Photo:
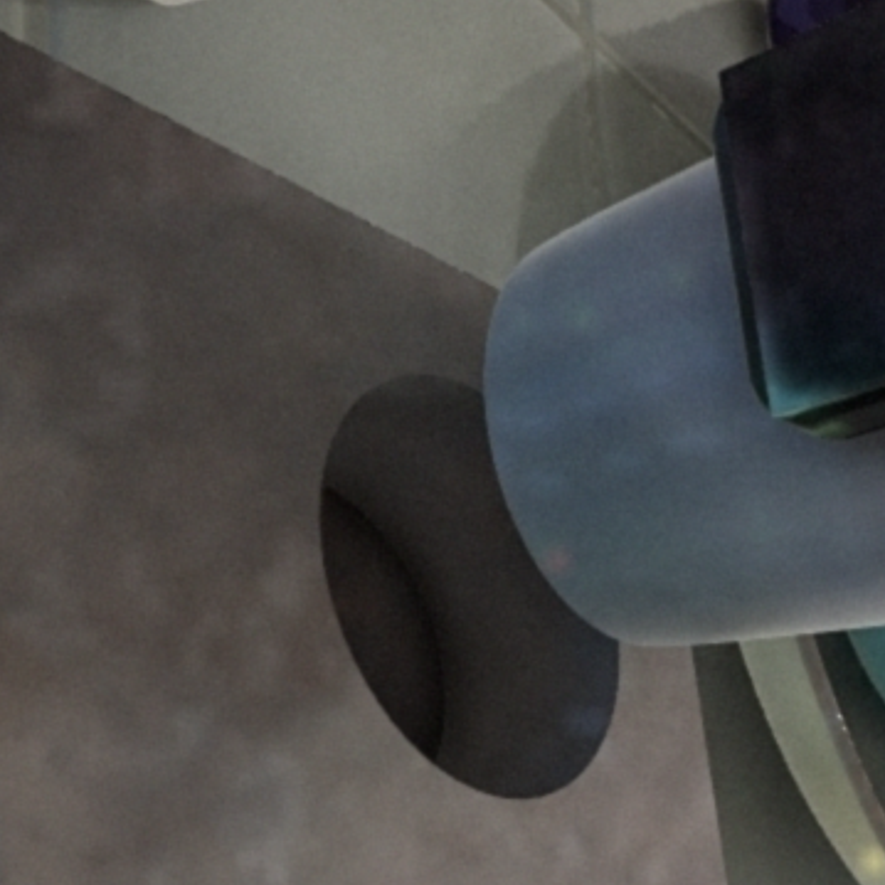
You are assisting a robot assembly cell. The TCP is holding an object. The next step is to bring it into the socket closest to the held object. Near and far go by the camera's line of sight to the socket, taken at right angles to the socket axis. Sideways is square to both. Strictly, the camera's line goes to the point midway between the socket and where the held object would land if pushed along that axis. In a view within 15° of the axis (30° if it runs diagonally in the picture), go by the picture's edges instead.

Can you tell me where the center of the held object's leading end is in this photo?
x=611, y=449
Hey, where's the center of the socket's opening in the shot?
x=489, y=586
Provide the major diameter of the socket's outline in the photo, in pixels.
445 px
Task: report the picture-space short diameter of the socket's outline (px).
269 px
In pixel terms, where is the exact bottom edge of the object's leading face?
x=668, y=640
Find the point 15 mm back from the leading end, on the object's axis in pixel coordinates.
x=750, y=410
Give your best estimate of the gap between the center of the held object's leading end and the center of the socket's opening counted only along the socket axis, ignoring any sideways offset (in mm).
14 mm
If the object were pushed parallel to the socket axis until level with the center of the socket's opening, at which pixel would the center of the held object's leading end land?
x=497, y=496
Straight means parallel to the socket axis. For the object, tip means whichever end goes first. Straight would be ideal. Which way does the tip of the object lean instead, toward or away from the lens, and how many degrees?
Away from the lens, 3°
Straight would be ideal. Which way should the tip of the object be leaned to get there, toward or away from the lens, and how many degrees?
Toward the lens, 3°
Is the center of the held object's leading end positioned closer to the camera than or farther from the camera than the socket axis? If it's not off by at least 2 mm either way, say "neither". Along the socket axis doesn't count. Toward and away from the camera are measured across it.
farther
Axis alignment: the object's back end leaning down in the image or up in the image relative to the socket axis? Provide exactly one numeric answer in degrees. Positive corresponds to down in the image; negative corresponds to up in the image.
5
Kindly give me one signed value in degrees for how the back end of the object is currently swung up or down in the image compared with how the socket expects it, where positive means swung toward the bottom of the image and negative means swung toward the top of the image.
+5°
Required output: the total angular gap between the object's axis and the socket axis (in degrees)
6°
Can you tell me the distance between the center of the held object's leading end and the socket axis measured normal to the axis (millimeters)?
10 mm
